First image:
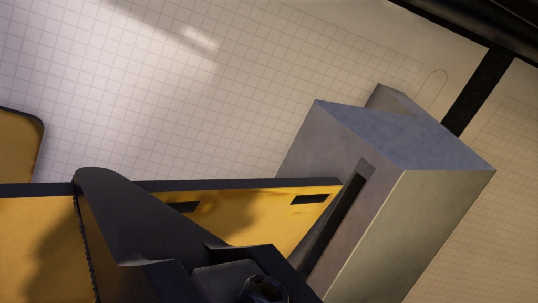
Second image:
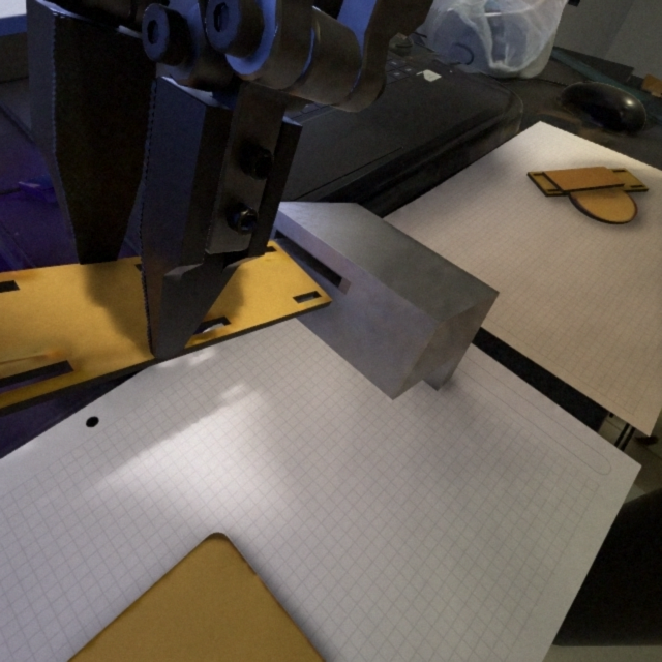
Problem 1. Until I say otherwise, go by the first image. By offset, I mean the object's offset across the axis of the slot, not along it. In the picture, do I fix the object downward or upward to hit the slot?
Fix it downward in the picture.
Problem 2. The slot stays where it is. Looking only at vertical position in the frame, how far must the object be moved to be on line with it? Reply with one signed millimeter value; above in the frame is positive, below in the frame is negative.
-2 mm
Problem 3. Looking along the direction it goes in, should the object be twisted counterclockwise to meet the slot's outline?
Yes.
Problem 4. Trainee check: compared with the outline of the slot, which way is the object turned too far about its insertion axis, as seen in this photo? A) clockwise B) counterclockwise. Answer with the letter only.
A
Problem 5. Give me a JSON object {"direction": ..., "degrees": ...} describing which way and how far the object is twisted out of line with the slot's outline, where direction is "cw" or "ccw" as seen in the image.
{"direction": "cw", "degrees": 9}
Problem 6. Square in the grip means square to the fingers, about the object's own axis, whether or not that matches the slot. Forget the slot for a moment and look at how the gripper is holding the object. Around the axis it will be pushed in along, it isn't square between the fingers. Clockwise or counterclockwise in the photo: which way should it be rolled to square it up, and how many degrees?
counterclockwise, 9 degrees
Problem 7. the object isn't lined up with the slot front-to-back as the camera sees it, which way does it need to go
forward, toward the camera
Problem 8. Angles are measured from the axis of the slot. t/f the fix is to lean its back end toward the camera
true
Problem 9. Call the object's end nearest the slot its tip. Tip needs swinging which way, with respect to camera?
Away from the camera.
